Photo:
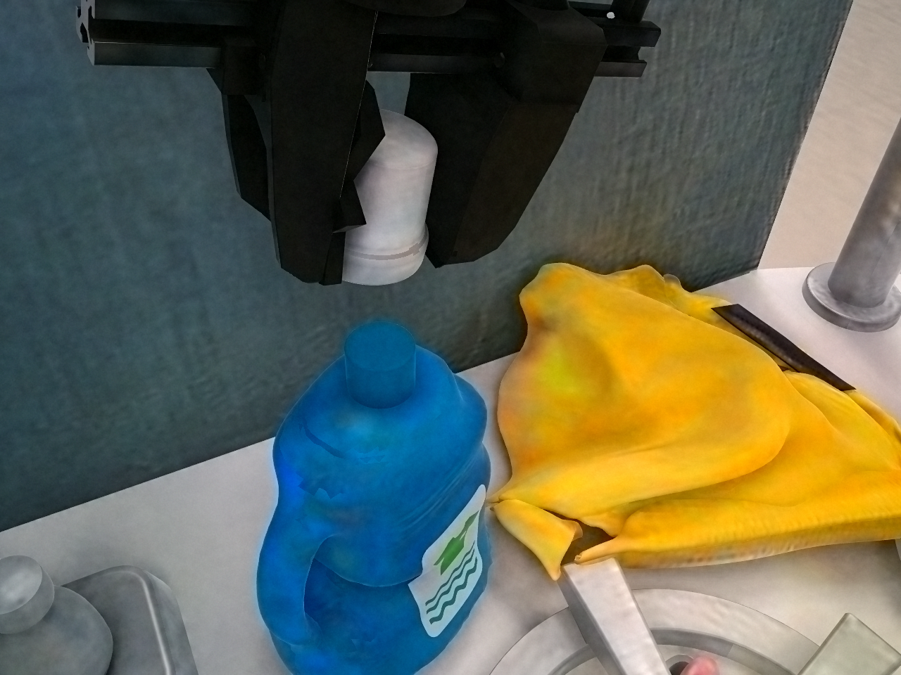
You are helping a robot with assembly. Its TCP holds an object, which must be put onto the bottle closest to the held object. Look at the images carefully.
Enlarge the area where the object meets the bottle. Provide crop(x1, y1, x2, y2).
crop(230, 50, 630, 450)
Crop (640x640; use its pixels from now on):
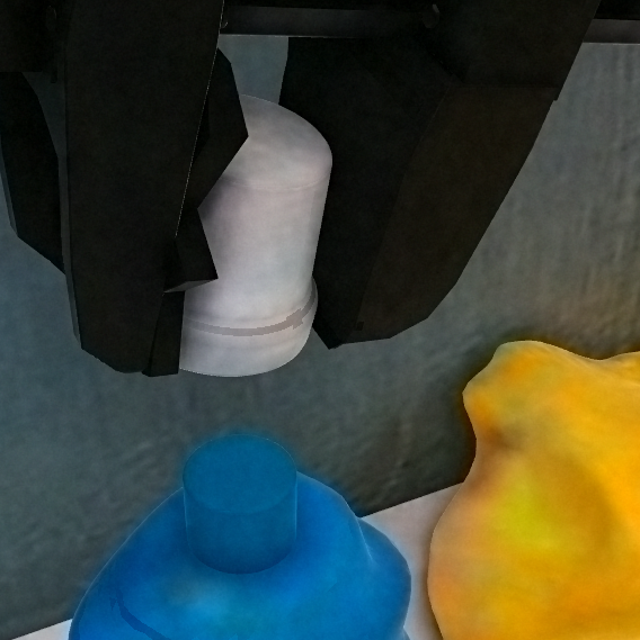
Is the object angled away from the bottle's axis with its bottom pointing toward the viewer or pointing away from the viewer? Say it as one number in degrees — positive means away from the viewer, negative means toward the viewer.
0
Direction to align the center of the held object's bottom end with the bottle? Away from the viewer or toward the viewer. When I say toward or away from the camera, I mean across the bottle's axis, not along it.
Away
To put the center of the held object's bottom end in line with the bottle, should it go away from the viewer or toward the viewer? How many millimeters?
Away, 1 mm
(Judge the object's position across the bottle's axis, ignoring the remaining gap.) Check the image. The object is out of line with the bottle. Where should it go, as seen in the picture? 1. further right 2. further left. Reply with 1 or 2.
1
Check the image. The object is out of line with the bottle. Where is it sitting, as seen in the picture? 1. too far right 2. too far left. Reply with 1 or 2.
2
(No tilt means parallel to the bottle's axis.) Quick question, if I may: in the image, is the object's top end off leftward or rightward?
It is off 13° rightward.
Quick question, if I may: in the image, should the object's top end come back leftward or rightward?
It should come back 13° leftward.
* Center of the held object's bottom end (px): (207, 310)
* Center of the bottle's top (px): (239, 471)
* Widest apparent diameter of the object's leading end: 210 px
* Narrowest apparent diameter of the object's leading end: 125 px
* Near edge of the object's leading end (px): (209, 377)
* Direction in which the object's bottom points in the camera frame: [-0.26, 0.71, 0.66]
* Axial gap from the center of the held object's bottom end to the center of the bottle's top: 28 mm
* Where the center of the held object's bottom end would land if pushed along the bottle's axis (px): (215, 476)
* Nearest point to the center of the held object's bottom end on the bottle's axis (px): (233, 305)
